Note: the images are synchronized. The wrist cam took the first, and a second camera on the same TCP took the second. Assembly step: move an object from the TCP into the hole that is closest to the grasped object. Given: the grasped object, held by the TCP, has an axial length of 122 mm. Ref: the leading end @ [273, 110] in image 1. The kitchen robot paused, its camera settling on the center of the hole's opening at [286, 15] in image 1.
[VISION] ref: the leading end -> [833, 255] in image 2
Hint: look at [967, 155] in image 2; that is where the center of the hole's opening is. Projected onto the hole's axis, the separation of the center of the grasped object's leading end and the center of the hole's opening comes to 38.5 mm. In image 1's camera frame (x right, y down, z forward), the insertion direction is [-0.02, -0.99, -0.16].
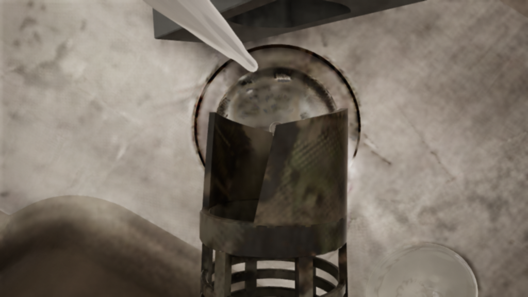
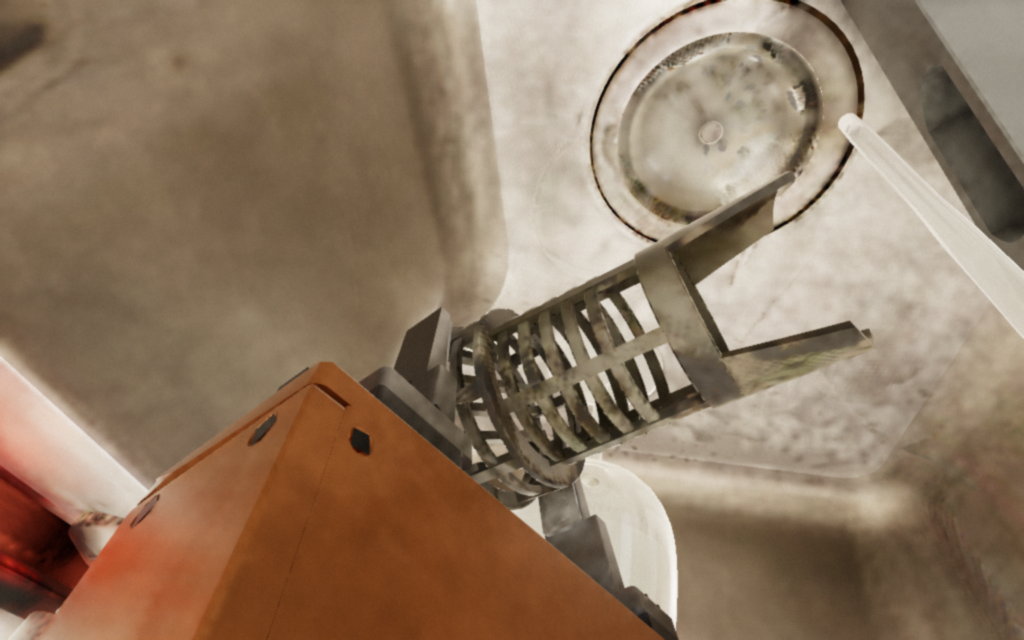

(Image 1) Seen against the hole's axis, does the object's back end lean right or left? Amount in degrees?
Left, 1°

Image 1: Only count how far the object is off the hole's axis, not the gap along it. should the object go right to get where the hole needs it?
yes

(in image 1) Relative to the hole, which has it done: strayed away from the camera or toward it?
toward

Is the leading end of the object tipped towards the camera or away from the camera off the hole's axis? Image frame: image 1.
Away

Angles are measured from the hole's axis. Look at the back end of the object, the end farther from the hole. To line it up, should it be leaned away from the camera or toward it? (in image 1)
Away
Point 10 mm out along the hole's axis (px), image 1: [286, 40]
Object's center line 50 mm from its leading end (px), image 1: [272, 248]
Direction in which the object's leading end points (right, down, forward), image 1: [0.01, -1.00, 0.00]
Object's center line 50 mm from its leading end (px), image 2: [660, 334]
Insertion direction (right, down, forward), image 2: [0.77, -0.35, -0.53]

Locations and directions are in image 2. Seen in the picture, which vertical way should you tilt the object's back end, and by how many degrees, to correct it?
Up, 4°

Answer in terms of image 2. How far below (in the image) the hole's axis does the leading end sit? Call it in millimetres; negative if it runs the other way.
11.9

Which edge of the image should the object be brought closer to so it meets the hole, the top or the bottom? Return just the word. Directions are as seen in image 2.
top
